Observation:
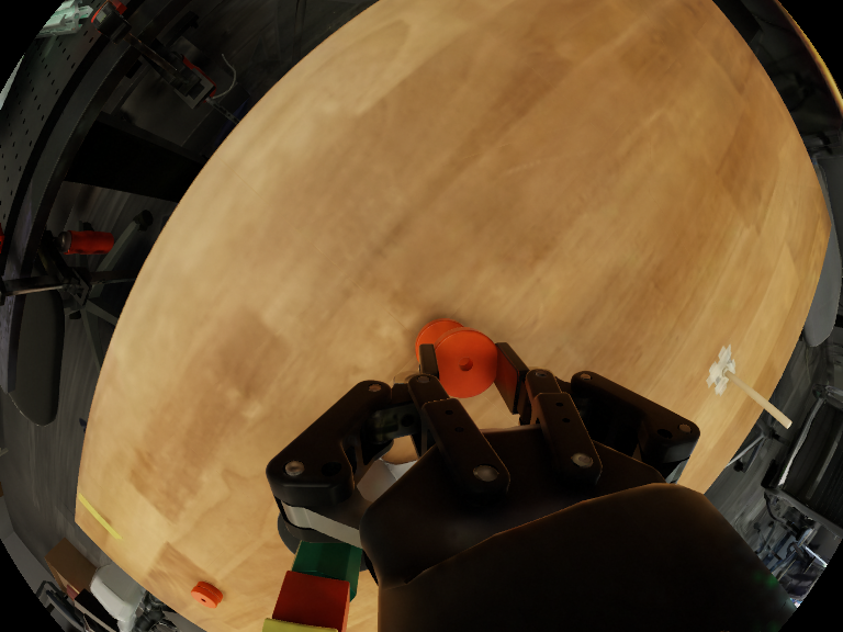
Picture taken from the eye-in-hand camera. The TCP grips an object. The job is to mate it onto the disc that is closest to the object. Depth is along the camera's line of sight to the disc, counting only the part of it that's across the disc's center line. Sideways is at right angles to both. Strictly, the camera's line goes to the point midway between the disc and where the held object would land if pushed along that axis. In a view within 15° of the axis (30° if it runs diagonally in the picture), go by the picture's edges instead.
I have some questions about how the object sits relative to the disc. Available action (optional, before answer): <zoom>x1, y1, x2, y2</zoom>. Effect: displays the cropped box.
<zoom>380, 270, 520, 410</zoom>
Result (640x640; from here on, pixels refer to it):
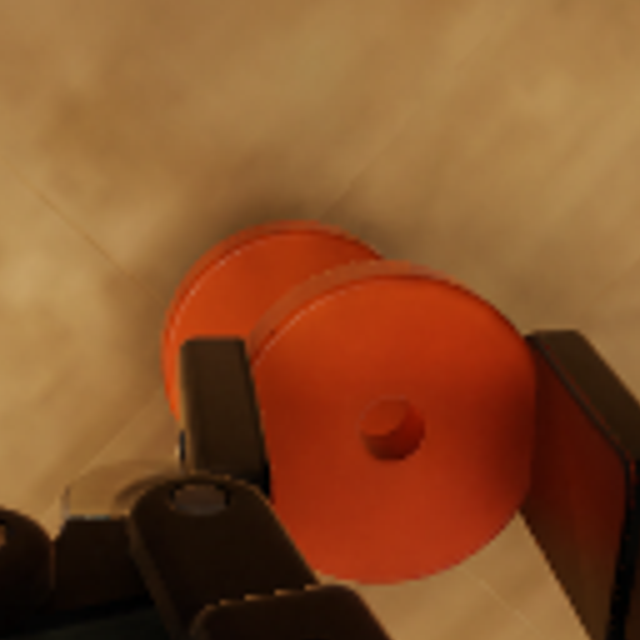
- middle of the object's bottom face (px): (376, 410)
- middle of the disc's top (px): (298, 364)
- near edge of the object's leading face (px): (307, 276)
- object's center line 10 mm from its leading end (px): (392, 435)
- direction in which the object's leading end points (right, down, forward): [-0.05, -0.15, 0.99]
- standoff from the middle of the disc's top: 26.2 mm
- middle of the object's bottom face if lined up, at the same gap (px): (324, 421)
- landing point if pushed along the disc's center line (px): (344, 355)
